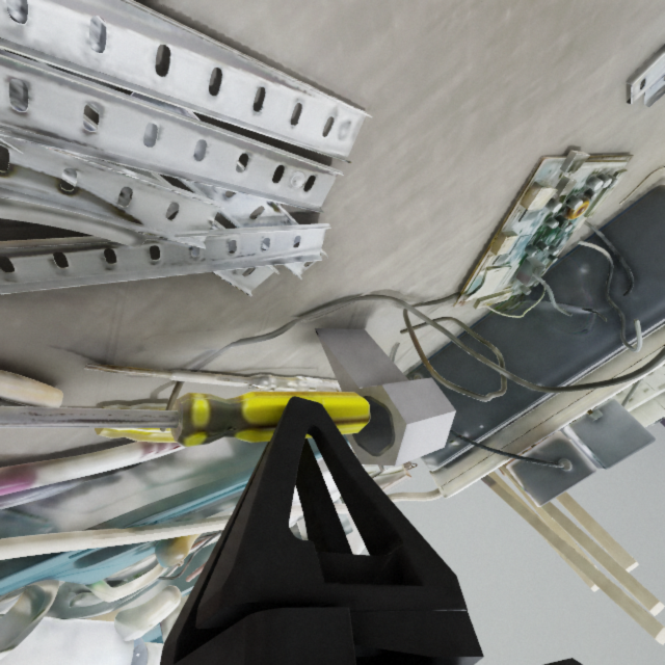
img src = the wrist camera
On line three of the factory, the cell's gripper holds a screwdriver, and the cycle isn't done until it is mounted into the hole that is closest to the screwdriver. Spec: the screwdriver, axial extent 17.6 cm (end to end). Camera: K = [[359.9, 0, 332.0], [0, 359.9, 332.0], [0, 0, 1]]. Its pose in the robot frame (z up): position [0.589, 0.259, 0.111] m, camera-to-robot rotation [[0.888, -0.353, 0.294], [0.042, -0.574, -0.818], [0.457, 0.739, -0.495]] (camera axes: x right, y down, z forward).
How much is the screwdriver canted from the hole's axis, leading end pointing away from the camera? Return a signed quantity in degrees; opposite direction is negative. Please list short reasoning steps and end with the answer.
If it were straight, the screwdriver would be seen about 43° from end-on
It's seen about 47° from end-on
Its rear end leans 47 - 43 = 4° further from the camera, so its leading end points nearer to the camera
Final answer: -4

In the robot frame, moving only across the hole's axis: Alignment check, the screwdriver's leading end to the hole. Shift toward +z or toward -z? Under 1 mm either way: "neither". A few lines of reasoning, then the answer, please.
Move toward the bottom of the picture ≈ 6.9 mm, along [-0.21, -0.33, 0.92]
Move further from the camera ≈ 0.0 mm, along [-0.50, -0.77, -0.39]
z: 6.9 × 0.92 + 0.0 × -0.39 = 6.3 mm
Final answer: +z

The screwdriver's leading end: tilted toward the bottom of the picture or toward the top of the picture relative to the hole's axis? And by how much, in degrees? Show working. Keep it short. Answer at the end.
Leading end at (363, 412)
50 mm back along its center line: (273, 414)
If it were straight, that would be at (279, 430)
The difference has a component of 17.2 px toward the top of the picture
At about 2.54 px/mm, that's 17.2 / 2.54 = 6.8 mm
Its rear end leans asin(6.8 / 50) = 8° that way, so its leading end points toward the bottom of the picture
Final answer: 8° down

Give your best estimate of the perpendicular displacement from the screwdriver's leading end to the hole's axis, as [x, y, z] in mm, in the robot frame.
[-1.5, -2.3, 6.4]

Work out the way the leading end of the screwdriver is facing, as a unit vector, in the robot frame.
[0.83, -0.53, 0.15]

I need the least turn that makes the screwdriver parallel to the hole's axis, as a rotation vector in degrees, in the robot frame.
[5, 7, 0]

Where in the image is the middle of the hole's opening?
(371, 425)

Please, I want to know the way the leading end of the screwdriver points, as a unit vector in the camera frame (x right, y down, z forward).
[0.79, 0.12, 0.61]

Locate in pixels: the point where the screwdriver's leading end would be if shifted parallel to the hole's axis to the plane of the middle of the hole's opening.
(367, 411)
